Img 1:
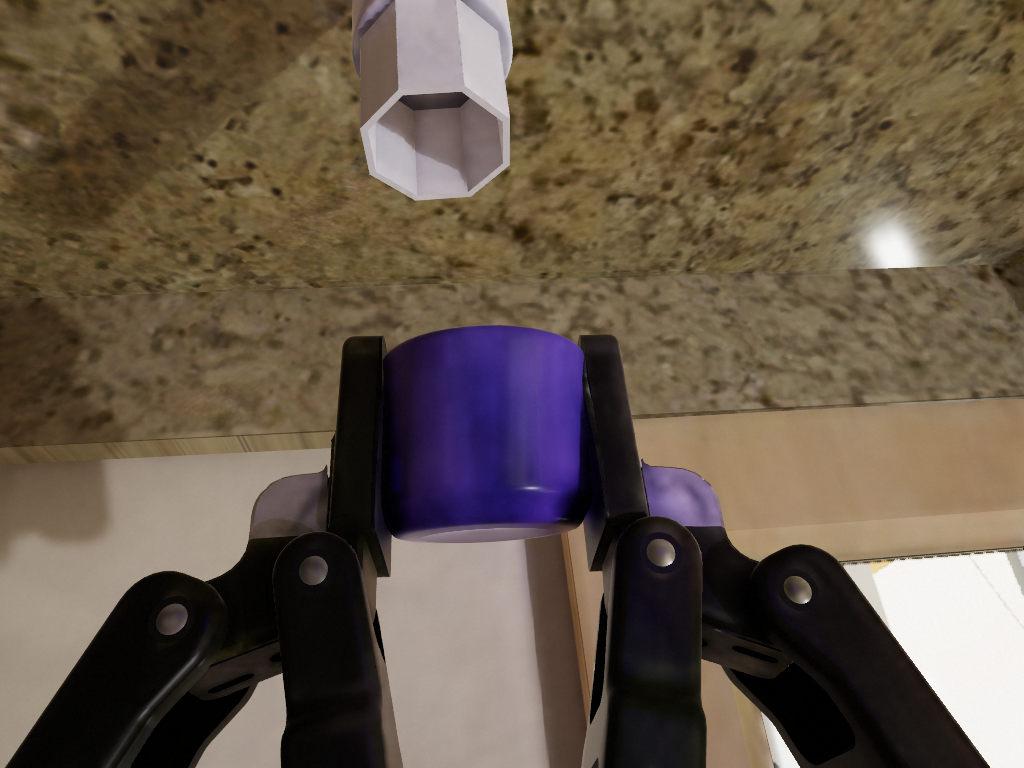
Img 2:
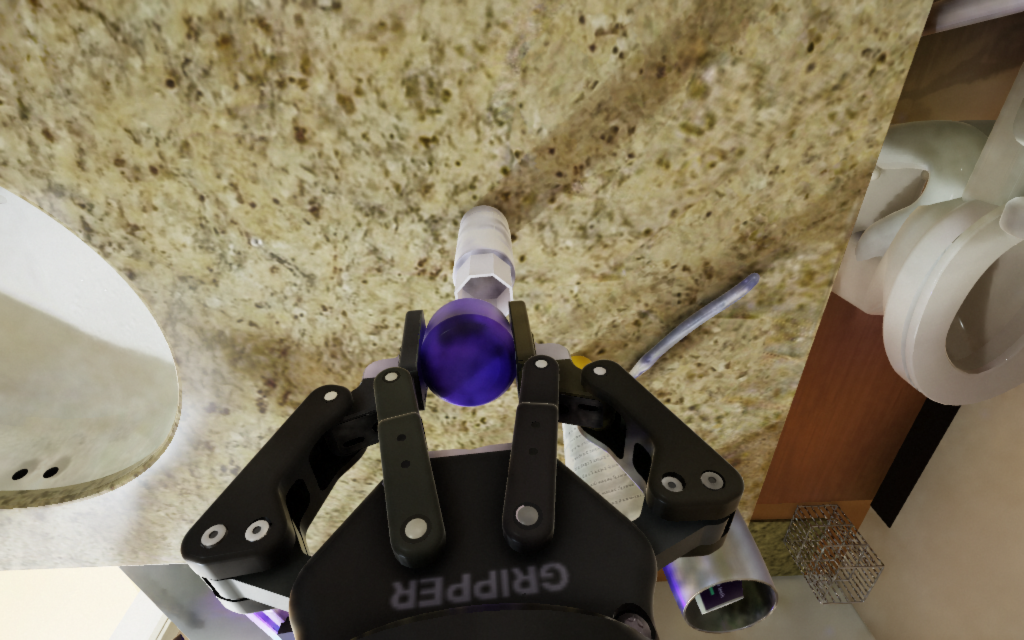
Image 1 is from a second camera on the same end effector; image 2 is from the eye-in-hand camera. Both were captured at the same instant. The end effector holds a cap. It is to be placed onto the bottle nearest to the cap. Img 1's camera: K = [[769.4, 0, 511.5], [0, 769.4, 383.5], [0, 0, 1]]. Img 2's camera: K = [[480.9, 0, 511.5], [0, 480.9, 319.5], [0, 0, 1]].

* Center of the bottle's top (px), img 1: x=438, y=147
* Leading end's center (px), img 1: x=483, y=357
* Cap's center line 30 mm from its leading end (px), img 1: x=490, y=526
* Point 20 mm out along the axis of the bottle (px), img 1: x=443, y=223
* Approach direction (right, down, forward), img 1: [-0.10, -0.86, 0.49]
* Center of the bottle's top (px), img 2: x=484, y=300
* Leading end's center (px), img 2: x=469, y=338
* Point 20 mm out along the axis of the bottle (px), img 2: x=484, y=319
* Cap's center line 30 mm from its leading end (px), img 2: x=467, y=365
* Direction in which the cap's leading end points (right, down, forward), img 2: [-0.06, -0.28, 0.96]
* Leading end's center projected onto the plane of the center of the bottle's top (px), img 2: x=472, y=290
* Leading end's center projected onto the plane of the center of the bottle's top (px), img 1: x=466, y=169

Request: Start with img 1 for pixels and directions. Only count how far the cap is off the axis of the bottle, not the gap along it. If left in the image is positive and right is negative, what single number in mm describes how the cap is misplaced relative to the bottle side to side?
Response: -5.4 mm

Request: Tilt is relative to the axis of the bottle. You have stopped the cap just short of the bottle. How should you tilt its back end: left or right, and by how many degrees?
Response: Right, 2°

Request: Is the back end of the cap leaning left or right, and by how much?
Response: Left, 2°

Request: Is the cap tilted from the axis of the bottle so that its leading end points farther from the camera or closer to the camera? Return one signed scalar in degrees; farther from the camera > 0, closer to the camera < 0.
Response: -13

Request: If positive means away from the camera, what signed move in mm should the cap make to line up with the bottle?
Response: -6.3 mm

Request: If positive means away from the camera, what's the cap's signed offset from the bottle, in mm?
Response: +6.3 mm
